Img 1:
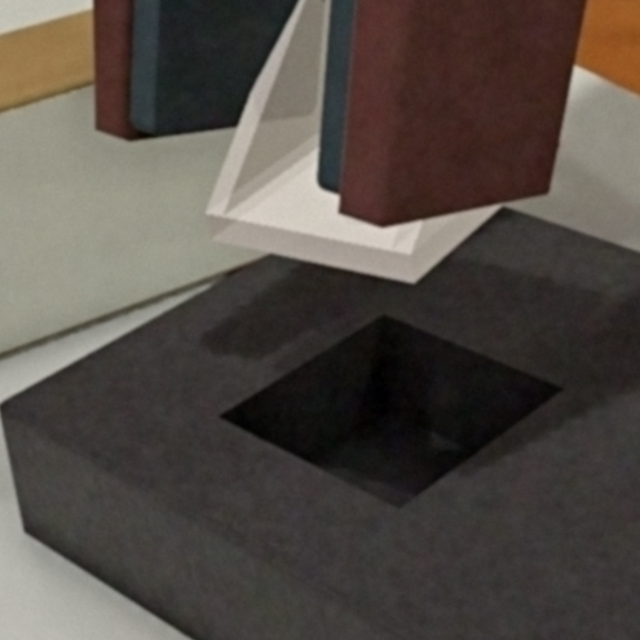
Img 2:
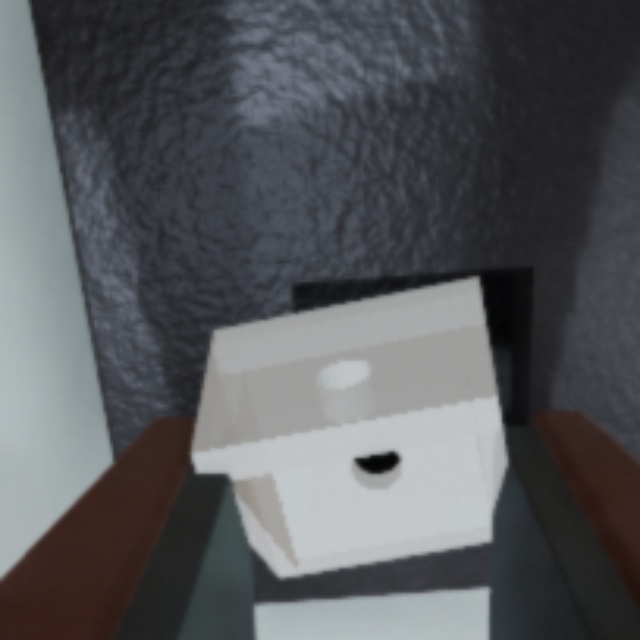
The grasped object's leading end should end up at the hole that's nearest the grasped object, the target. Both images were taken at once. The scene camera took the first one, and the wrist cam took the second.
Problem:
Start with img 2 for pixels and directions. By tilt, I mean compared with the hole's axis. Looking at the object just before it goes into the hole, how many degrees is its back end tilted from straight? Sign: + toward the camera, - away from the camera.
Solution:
-2°

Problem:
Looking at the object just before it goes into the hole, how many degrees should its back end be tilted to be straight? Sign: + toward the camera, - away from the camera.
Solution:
+2°

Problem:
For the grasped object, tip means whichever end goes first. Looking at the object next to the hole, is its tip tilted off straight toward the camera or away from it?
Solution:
Its tip is tilted off toward the camera.

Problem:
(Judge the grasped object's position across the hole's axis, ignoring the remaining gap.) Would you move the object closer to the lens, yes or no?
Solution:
No

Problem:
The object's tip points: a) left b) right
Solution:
b

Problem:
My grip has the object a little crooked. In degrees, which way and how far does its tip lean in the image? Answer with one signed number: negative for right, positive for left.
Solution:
-3°

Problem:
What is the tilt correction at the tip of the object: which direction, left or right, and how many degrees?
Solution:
Left, 3°

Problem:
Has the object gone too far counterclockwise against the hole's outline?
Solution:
Yes

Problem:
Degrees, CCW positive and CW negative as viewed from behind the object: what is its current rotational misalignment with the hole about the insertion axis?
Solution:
9°

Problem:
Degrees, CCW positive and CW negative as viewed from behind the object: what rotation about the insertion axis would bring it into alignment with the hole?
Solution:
-9°

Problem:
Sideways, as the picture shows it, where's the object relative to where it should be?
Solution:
Too far left

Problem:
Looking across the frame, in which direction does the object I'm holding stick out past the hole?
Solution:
To the left.
